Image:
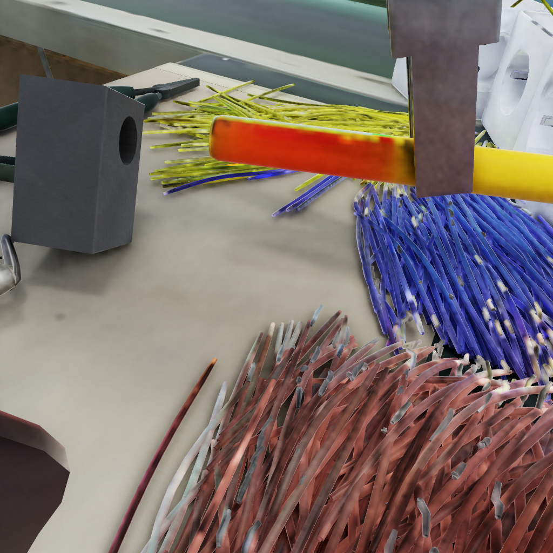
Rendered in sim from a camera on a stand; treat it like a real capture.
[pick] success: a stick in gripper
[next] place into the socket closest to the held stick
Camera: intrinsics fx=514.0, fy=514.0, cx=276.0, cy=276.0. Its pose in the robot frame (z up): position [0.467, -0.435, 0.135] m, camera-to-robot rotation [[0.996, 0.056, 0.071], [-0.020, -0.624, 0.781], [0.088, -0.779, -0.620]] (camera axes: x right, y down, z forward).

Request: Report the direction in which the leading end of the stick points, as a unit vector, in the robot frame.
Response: [-0.99, 0.16, -0.02]

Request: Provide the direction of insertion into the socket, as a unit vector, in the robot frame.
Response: [-0.99, 0.16, 0.00]

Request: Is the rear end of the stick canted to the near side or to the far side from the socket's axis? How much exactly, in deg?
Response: 0 degrees

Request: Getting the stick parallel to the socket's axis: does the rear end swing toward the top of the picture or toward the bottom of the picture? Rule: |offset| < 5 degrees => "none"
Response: none

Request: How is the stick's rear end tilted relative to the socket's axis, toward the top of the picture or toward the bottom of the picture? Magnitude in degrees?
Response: Up, 1 degree

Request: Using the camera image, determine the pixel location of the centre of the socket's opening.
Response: x=128, y=141

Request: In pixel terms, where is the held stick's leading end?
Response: x=213, y=137

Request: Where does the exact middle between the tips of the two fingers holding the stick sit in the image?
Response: x=439, y=173

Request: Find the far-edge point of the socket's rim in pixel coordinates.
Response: x=136, y=141

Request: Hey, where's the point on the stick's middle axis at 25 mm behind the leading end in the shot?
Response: x=278, y=145

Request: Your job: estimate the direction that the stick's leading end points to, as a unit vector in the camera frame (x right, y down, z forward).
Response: [-0.99, -0.14, 0.07]

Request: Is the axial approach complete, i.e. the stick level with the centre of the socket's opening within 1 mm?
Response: No

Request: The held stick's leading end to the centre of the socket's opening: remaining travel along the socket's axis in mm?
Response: 33 mm

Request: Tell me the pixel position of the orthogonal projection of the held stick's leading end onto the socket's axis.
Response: x=211, y=153

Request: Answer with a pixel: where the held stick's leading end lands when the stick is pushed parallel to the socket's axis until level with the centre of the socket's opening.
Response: x=129, y=125
